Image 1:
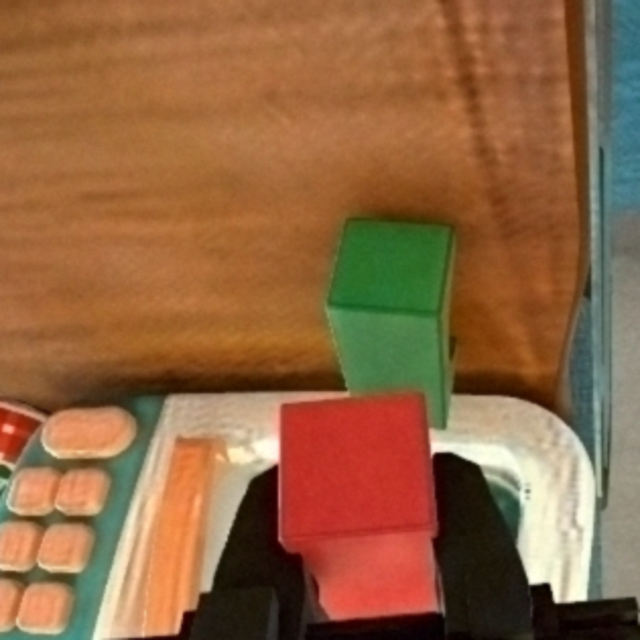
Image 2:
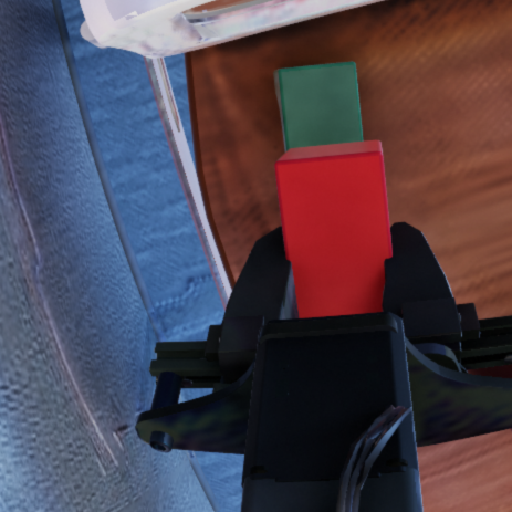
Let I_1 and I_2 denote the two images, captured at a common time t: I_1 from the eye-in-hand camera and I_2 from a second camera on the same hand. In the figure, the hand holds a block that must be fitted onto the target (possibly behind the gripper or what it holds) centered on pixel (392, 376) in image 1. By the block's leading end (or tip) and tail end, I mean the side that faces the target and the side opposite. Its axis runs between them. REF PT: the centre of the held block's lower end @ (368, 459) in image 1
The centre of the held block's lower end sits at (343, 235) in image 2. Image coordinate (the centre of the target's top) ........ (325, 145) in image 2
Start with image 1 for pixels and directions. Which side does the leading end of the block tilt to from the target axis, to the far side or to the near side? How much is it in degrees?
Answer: 2 degrees to the far side
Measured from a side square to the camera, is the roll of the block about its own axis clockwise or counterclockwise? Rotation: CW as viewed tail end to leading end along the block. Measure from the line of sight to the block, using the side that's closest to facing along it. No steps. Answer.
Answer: counterclockwise
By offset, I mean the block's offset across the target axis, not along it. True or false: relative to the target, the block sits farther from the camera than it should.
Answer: False
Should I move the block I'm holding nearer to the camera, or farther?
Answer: I should move it farther.
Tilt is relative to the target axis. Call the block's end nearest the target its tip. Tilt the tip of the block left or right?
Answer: Right
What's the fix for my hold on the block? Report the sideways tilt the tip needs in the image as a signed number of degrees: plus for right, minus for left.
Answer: 12°
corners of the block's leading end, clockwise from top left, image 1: (277, 401), (424, 387), (436, 503), (326, 512)
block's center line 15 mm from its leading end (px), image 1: (371, 519)
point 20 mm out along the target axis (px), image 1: (381, 438)
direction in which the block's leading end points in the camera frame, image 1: [-0.07, -0.91, 0.40]
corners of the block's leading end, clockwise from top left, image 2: (287, 148), (380, 139), (397, 317), (309, 324)
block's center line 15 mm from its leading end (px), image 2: (341, 248)
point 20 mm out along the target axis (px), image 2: (333, 151)
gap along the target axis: 38.5 mm
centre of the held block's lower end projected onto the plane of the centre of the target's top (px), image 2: (326, 211)
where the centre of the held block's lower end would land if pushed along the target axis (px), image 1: (393, 323)
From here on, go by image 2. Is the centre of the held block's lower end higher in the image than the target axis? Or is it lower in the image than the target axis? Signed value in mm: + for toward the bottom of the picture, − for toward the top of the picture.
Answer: 25.5
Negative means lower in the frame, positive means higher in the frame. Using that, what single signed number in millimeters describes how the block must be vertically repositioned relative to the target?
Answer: +25.5 mm
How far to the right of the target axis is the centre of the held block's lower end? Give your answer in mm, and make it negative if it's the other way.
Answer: 0.0
